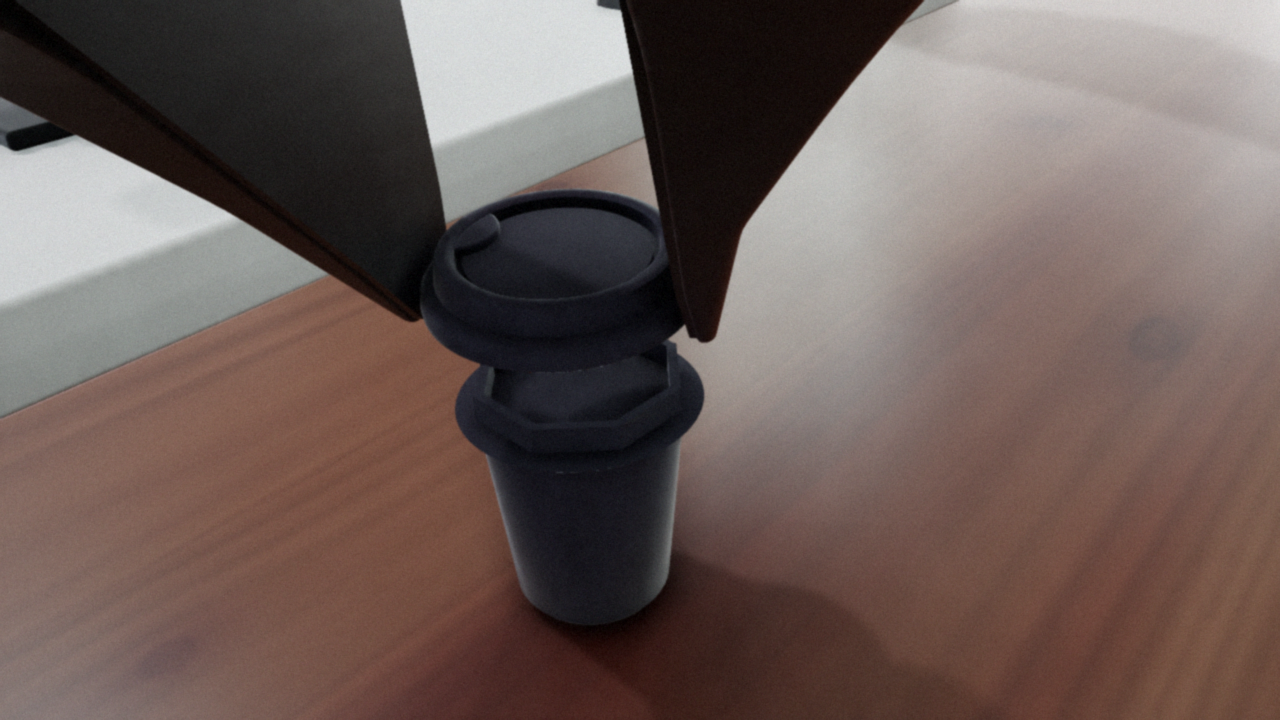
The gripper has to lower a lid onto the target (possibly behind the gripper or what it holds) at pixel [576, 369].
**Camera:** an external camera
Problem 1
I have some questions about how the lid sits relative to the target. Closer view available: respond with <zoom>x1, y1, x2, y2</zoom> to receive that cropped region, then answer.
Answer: <zoom>340, 160, 820, 640</zoom>
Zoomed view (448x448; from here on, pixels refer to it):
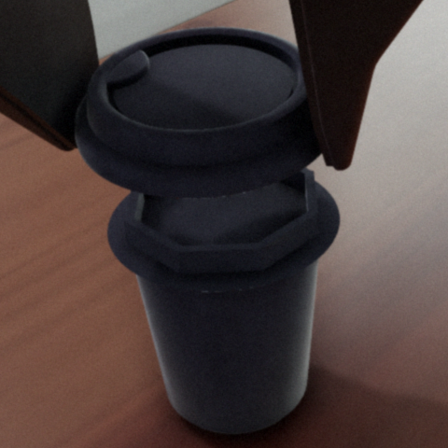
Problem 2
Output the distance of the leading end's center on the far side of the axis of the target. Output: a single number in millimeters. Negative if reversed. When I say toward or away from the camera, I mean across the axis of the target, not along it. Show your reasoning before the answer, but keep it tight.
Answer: Leading end at (207, 122), target at (221, 195)
Gap along the axis ≈ 14.8 mm
Pushed straight on, it lands at (214, 211)
Its miss has a component of 15.1 px closer to the camera
Scale that way ≈ 3.61 px/mm
Offset = 15.1 / 3.61 = 4.2 mm
Answer: -4.2
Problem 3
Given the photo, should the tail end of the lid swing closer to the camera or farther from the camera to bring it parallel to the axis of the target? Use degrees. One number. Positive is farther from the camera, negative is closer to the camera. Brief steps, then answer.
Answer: Leading end at (207, 122)
10 mm back along its center line: (200, 58)
If it were straight, that would be at (201, 55)
The difference has a component of 2.1 px closer to the camera
At about 3.05 px/mm, that's 2.1 / 3.05 = 0.7 mm
Its tail end leans asin(0.7 / 10) = 4° that way, so its leading end points farther from the camera
Answer: 4
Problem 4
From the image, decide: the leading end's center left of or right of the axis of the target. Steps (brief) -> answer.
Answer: Leading end at (207, 122), target at (221, 195)
Gap along the axis ≈ 14.8 mm
Pushed straight on, it lands at (214, 211)
Its miss has a component of 7.5 px left
Scale that way ≈ 6.71 px/mm
Offset = 7.5 / 6.71 = 1.1 mm
Answer: Left
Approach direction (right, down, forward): [0.04, 0.85, 0.53]
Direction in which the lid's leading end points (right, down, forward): [0.04, 0.81, 0.58]
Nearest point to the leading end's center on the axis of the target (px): (213, 108)
